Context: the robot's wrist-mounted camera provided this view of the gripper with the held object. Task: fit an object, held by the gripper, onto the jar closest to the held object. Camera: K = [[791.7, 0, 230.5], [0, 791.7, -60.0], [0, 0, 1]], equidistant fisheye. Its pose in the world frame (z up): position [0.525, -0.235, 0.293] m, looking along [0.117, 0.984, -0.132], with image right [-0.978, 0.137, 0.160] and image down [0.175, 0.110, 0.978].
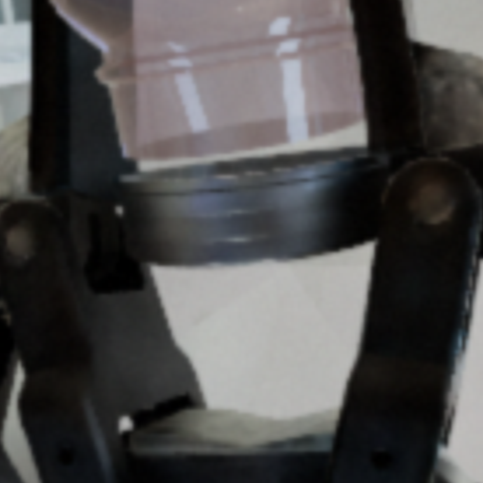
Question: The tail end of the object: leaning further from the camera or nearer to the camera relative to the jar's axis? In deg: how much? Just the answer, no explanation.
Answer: Nearer, 5 degrees

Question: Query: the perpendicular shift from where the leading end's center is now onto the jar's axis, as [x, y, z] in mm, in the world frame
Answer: [0.0, -1.7, 0.0]

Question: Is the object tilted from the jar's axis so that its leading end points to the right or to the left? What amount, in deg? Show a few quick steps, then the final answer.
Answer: Leading end at [253, 163]
10 mm back along its center line: [260, 227]
If it were straight, that would be at [263, 226]
The difference has a component of 2.9 px to the left
At about 6.6 px/mm, that's 2.9 / 6.6 = 0.4 mm
Its tail end leans asin(0.4 / 10) = 2° that way, so its leading end points to the right
So: Right, 2 degrees

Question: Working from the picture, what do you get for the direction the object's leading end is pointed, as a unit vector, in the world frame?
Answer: [-0.03, 0.10, -0.99]
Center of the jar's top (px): [247, 135]
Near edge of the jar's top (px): [249, 151]
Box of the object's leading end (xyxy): [110, 143, 397, 181]
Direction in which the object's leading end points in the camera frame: [-0.12, -0.97, 0.22]
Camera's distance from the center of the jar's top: 11.9 cm
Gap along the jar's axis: 4.6 mm
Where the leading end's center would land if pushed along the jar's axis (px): [248, 133]
